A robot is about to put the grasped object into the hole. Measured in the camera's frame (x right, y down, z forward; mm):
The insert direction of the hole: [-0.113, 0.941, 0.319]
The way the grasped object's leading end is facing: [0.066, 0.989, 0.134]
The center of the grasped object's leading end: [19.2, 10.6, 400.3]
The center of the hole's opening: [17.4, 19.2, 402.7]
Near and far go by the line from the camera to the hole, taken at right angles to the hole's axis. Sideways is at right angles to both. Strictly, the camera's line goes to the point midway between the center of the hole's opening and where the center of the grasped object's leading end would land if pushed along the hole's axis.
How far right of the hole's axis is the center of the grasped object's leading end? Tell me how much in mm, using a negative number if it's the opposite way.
1
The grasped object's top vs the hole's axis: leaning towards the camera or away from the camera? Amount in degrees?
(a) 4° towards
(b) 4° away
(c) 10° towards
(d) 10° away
d
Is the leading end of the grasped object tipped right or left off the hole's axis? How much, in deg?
11° right
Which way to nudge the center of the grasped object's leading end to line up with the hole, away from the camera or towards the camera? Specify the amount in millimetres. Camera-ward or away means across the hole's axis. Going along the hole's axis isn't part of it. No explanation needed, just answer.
1 mm towards
